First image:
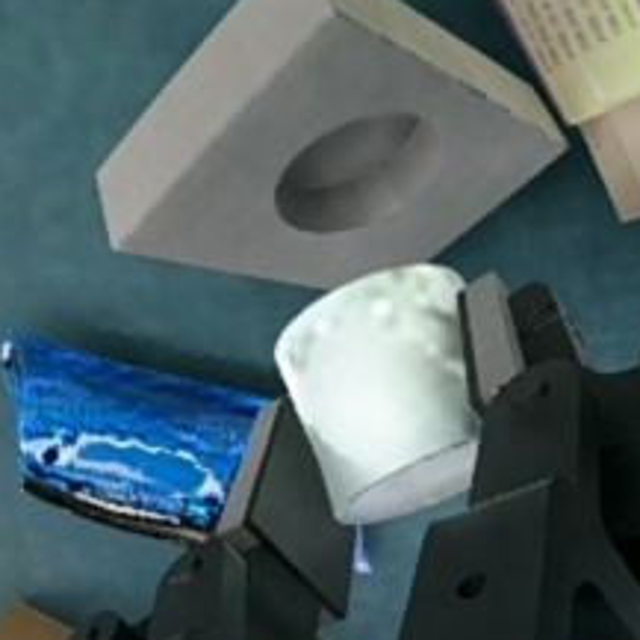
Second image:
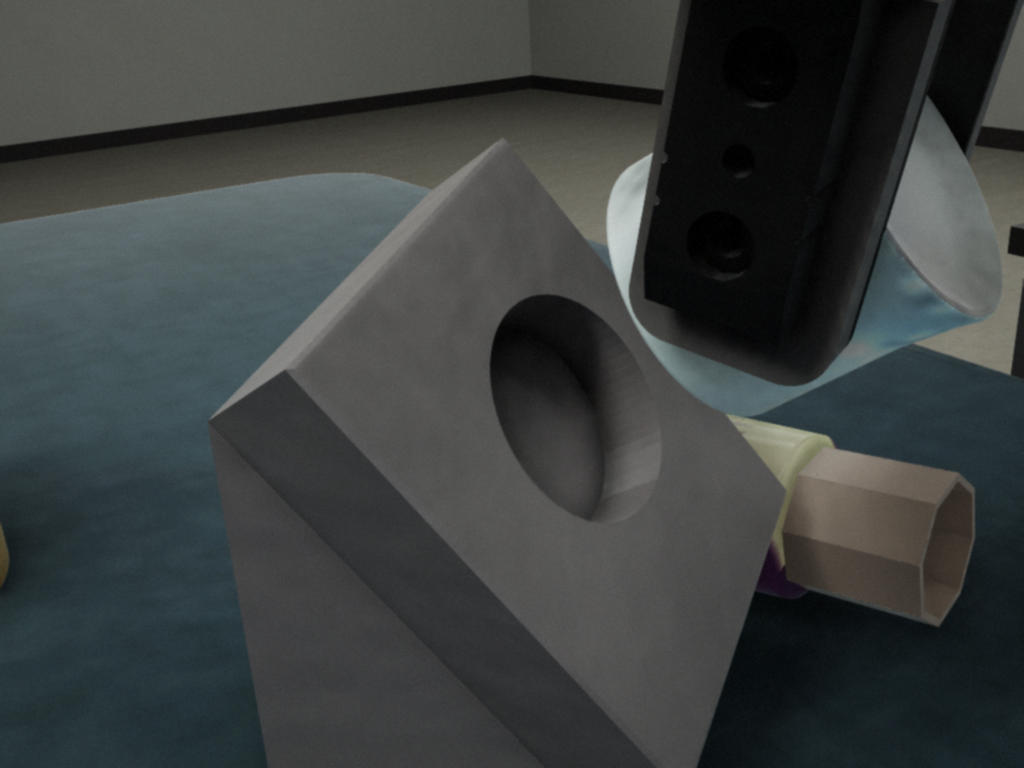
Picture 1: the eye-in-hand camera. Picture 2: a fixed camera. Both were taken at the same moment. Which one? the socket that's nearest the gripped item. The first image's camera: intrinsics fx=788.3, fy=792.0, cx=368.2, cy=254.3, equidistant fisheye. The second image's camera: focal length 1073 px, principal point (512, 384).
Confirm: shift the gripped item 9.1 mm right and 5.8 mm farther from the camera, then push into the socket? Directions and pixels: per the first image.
Yes. It's already straight, so go ahead.

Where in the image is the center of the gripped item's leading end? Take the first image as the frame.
(370, 323)

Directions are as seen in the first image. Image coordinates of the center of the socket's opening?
(361, 177)

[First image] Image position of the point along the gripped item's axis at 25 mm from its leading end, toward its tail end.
(427, 454)

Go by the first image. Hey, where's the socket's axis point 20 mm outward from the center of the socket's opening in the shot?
(399, 260)

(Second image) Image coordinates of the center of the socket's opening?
(581, 405)

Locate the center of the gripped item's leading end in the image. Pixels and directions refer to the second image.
(700, 287)

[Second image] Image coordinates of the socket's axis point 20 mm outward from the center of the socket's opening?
(685, 357)

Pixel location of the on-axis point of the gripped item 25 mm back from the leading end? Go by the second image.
(879, 191)

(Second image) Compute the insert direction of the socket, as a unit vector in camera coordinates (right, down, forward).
[-0.67, 0.34, 0.66]

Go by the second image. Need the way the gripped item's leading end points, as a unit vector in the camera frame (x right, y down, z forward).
[-0.67, 0.36, 0.66]

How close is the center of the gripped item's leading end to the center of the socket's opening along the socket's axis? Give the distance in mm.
31.7 mm

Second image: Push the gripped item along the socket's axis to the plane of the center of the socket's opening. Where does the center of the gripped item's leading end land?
(528, 376)

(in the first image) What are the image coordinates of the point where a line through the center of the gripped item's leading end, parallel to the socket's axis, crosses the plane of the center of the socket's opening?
(311, 180)
